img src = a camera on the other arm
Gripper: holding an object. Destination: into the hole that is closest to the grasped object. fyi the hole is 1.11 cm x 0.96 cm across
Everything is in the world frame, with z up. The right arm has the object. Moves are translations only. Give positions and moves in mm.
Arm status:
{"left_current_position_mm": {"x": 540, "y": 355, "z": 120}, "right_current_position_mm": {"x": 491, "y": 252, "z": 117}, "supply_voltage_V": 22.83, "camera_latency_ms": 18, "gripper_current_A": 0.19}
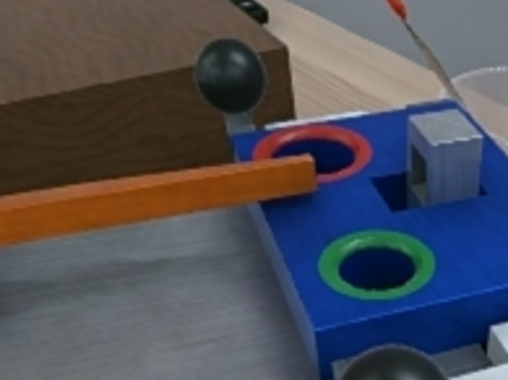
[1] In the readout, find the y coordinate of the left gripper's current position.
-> 355
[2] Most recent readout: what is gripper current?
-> 0.19 A
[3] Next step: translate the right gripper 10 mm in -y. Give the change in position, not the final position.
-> {"x": 0, "y": -10, "z": 0}
